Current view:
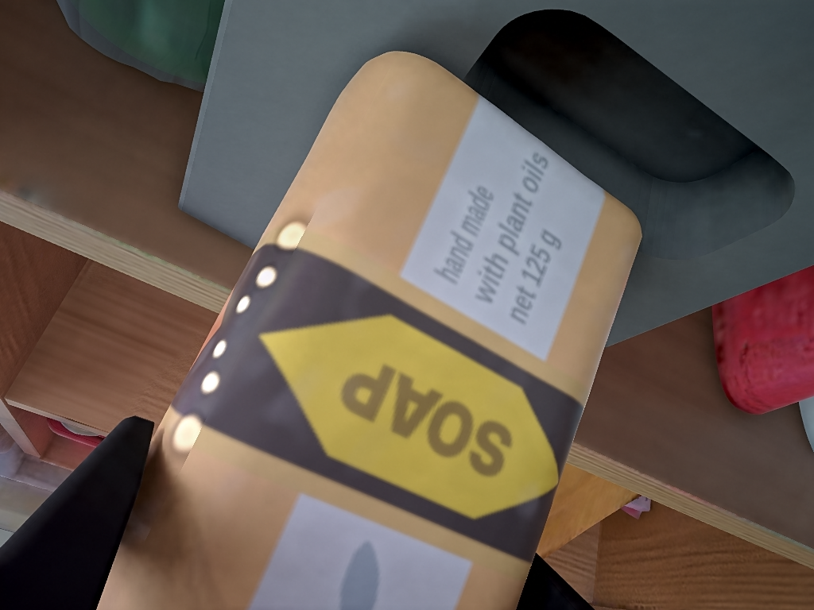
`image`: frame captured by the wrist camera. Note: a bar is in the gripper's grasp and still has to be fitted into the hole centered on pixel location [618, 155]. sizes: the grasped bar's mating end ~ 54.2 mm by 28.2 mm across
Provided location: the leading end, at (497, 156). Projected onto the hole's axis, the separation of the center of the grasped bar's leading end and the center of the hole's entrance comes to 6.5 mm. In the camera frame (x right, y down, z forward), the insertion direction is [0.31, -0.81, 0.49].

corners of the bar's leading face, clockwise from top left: (405, 27), (658, 218), (559, 243), (345, 97)
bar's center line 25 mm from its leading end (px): (440, 288)
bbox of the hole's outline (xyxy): [456, 11, 795, 259]
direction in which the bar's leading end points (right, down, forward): [0.39, -0.88, 0.25]
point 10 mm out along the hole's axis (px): (609, 198)
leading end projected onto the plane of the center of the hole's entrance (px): (506, 130)
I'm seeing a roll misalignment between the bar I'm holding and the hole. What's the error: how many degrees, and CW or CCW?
6° CW
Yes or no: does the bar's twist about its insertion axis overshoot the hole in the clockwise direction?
Yes
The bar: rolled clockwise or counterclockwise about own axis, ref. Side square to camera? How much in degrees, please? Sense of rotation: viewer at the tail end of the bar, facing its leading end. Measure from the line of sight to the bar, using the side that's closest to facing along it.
23° clockwise
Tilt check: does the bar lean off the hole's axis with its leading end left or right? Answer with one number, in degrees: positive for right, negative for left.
6
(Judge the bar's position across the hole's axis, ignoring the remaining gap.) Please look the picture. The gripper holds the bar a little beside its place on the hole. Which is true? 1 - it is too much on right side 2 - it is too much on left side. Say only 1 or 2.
2
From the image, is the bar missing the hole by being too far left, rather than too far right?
Yes
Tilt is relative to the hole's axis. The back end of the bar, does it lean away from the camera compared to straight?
Yes
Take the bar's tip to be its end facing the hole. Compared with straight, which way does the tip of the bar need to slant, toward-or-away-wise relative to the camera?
Away from the camera
